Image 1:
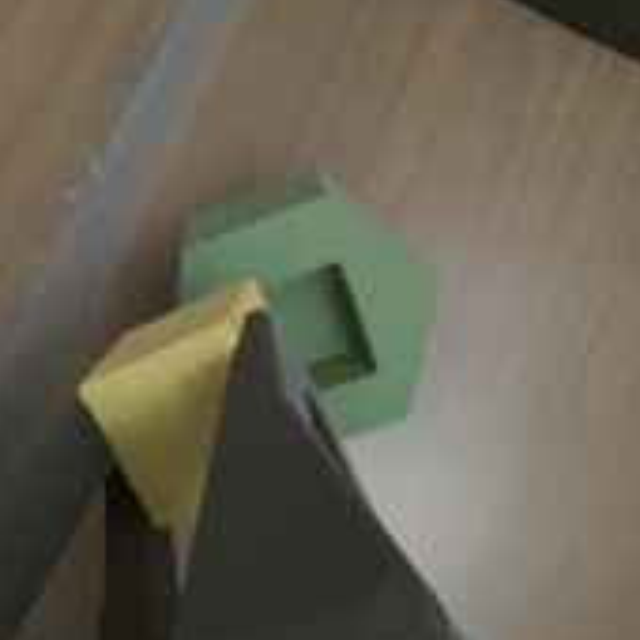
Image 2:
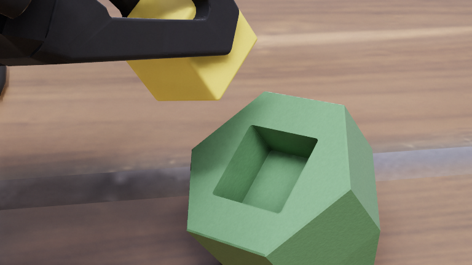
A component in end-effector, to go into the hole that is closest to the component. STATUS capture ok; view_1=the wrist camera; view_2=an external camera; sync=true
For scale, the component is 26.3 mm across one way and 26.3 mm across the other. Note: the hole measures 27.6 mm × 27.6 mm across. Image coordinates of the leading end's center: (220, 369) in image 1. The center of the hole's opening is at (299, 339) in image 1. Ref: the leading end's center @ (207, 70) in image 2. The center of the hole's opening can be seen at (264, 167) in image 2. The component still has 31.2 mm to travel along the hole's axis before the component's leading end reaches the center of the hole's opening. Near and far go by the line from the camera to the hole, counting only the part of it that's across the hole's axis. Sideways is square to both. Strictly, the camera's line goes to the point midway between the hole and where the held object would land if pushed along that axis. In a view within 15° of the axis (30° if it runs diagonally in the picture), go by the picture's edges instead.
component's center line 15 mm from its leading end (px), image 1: (203, 401)
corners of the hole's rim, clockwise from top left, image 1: (215, 305), (339, 259), (379, 371), (262, 412)
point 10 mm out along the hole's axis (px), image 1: (302, 358)
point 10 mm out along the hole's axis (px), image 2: (250, 150)
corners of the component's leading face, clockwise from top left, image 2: (196, 43), (259, 38), (220, 102), (156, 102)
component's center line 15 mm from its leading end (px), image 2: (182, 35)
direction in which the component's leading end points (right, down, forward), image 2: [0.48, 0.66, 0.58]
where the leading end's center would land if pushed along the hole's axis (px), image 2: (252, 127)
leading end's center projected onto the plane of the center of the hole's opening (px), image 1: (223, 306)
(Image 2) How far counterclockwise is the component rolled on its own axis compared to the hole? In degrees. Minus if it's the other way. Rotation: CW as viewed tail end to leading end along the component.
6
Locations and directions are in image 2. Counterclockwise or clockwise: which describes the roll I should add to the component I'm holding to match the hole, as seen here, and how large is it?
Clockwise, 6°.
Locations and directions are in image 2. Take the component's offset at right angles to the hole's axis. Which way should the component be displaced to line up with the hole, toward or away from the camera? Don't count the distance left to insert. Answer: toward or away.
toward
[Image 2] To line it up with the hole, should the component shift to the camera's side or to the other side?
the camera's side
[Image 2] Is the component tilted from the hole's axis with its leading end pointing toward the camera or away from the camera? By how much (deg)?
9 deg toward
